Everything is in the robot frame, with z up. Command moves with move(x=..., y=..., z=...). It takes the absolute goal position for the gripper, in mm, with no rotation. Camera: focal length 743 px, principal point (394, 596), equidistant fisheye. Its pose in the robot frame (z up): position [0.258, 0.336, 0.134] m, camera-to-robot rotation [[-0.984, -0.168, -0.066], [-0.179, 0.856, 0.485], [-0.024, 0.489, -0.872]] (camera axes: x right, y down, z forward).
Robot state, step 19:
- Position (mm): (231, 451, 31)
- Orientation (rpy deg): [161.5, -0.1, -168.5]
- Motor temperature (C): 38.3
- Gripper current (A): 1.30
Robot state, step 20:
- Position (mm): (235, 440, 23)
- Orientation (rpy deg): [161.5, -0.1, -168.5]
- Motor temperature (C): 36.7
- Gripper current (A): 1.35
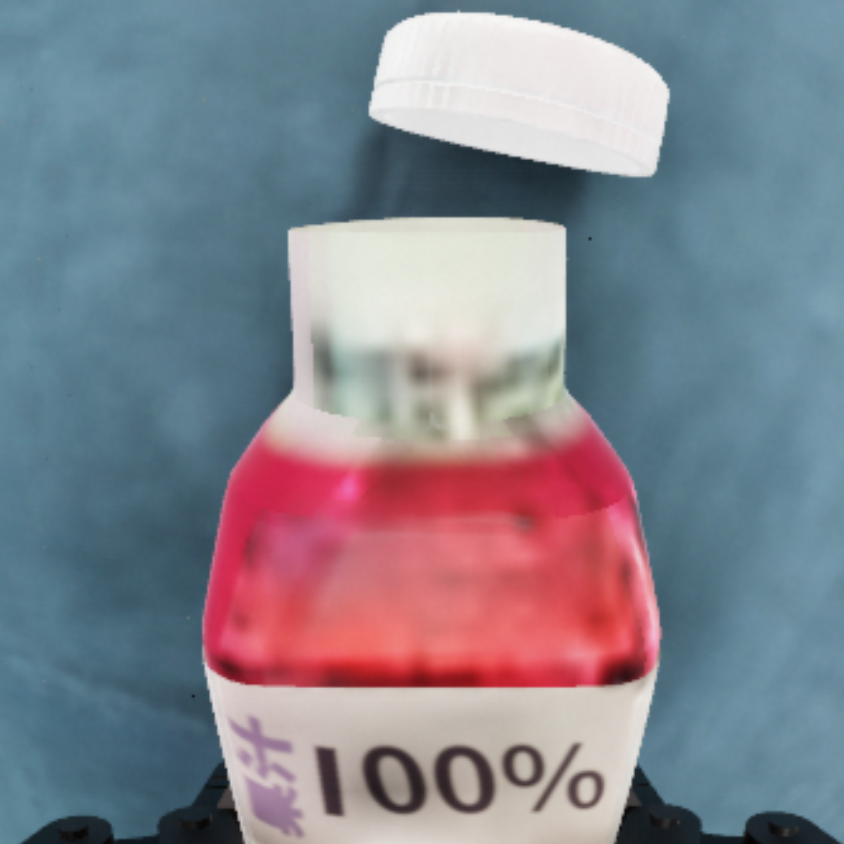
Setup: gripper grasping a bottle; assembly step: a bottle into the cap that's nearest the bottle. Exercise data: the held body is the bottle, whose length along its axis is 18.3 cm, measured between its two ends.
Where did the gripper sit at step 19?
(231, 451, 31)
